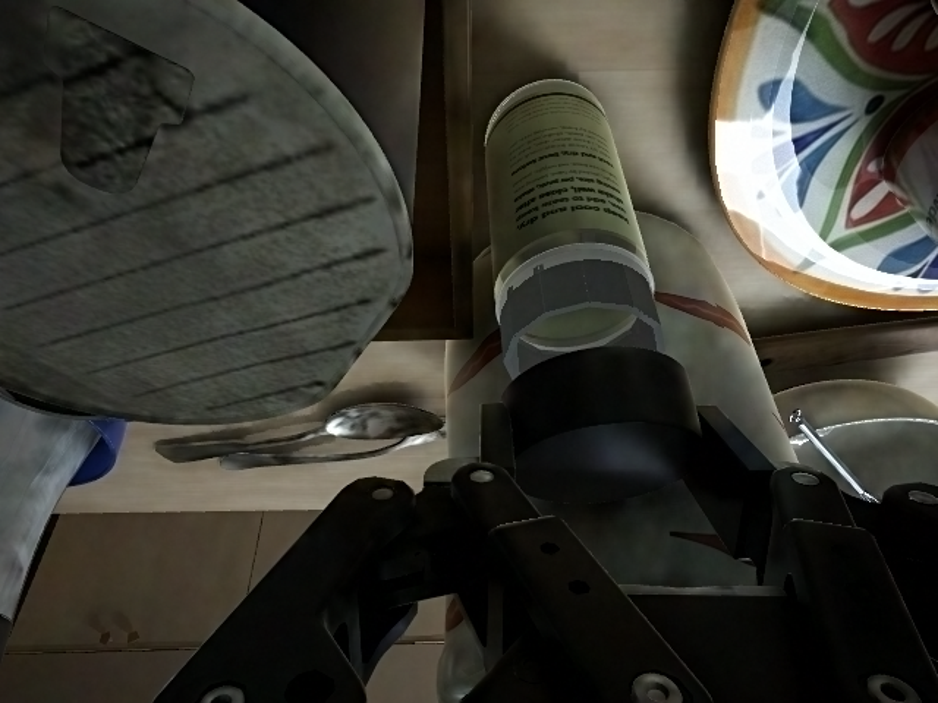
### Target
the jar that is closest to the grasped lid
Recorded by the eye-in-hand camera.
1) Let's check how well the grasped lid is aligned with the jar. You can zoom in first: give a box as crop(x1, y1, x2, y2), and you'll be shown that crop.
crop(450, 220, 800, 570)
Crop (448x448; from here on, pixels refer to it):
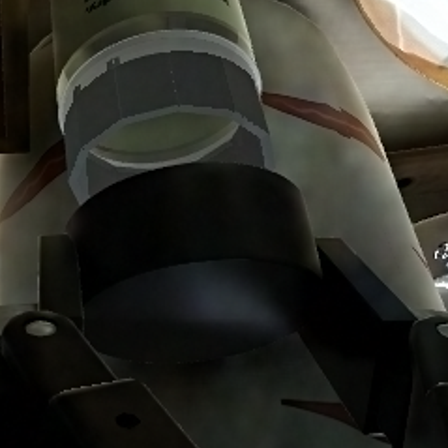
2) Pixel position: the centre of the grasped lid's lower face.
(182, 229)
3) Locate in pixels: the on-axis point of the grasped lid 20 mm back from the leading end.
(197, 318)
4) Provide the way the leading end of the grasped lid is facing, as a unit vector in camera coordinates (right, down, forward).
[-0.03, -0.82, 0.57]
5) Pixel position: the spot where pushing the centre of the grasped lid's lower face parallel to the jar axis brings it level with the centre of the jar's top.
(173, 182)
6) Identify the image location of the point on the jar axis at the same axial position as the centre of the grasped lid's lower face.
(180, 222)
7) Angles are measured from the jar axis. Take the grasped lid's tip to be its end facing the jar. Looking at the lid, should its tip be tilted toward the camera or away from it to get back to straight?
away
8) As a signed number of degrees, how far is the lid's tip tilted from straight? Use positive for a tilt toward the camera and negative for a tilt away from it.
+4°
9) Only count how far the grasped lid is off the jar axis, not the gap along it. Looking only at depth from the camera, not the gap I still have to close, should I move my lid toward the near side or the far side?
Toward the near side.
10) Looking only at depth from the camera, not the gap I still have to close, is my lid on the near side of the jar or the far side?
It's on the far side.
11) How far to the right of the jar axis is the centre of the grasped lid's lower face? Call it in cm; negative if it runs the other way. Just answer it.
0.0
